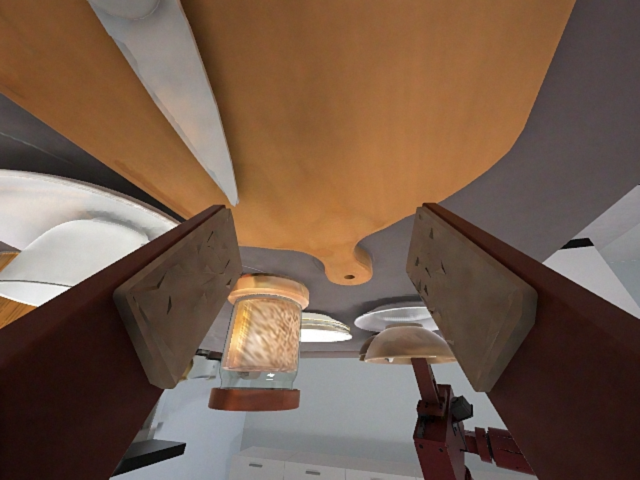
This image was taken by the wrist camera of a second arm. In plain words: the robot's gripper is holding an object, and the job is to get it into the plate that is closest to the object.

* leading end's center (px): (403,326)
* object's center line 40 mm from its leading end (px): (408,354)
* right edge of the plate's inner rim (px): (467,319)
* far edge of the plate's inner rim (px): (409,332)
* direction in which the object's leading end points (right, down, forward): [0.02, -0.84, 0.54]
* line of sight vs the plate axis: 78°
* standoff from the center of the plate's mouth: 8.5 mm
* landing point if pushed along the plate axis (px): (402,321)
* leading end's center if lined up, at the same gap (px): (409,328)
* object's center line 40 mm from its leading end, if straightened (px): (408,354)
